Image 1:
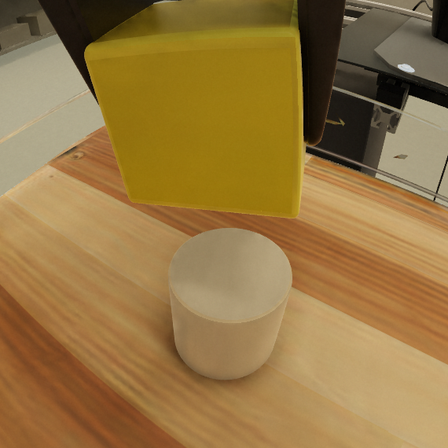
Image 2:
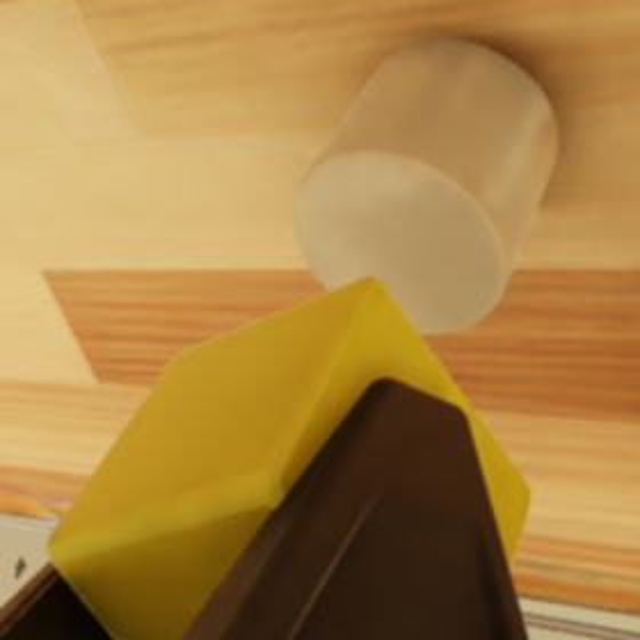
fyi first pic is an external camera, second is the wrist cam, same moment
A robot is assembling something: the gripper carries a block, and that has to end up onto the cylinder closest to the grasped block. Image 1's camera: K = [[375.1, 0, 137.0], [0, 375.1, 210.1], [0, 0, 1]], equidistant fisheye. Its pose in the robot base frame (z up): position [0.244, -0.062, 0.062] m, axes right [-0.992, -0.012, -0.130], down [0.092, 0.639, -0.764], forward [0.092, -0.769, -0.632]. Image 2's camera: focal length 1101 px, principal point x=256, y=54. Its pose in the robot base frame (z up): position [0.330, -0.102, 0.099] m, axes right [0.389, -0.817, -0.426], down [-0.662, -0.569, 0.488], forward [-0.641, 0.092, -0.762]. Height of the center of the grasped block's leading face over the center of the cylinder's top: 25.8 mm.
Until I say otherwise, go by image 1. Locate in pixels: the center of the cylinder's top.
x=230, y=268
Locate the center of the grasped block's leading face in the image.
x=228, y=162
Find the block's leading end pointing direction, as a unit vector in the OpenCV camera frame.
[0.23, 0.74, 0.63]
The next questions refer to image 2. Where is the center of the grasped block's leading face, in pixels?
x=347, y=416
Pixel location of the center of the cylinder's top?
x=393, y=249
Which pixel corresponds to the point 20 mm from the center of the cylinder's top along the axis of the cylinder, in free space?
x=334, y=359
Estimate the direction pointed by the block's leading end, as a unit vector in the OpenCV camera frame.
[0.39, -0.41, 0.82]
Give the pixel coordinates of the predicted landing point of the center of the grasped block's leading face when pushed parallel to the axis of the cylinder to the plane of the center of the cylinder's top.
x=421, y=264
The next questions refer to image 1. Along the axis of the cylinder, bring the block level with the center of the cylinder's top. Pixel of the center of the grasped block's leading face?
x=225, y=256
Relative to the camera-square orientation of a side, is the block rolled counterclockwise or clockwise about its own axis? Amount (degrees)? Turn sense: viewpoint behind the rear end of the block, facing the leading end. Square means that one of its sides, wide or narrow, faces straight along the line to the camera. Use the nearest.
16 degrees clockwise
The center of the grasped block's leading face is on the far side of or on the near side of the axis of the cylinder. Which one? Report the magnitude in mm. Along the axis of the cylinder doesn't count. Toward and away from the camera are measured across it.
4 mm to the far side
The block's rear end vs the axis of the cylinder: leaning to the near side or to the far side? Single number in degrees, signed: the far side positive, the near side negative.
-2
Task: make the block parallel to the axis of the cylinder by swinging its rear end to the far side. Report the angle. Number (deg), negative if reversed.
2
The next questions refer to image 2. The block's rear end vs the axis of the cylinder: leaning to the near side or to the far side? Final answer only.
near side
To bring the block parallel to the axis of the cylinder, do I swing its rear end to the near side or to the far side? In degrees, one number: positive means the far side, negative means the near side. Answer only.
6
